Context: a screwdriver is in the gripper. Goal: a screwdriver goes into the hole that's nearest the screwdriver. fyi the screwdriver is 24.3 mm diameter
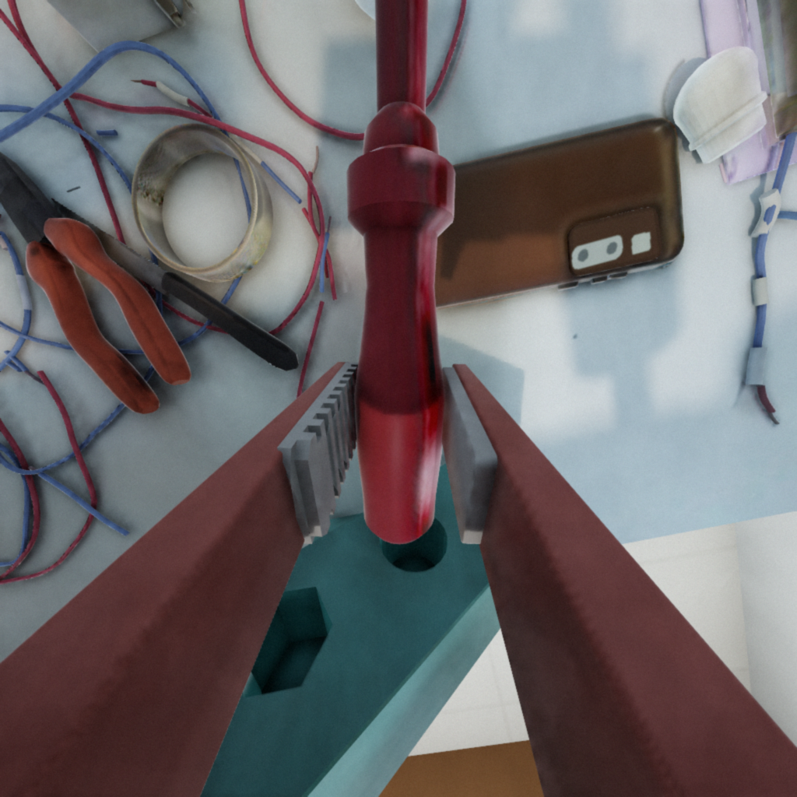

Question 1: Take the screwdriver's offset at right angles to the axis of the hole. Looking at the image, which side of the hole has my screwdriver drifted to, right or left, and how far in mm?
Left, 4.9 mm

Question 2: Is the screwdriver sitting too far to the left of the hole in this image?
Yes

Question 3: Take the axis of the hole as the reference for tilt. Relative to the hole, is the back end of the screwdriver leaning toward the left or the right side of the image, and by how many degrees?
Toward the right side, 1.5 degrees

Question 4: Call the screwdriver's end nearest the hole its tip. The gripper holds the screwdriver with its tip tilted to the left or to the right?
The tip is tilted to the left.

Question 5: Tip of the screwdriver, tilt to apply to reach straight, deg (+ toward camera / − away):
-3.7°

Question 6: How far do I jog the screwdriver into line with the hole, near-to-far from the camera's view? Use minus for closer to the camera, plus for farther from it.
+5.4 mm
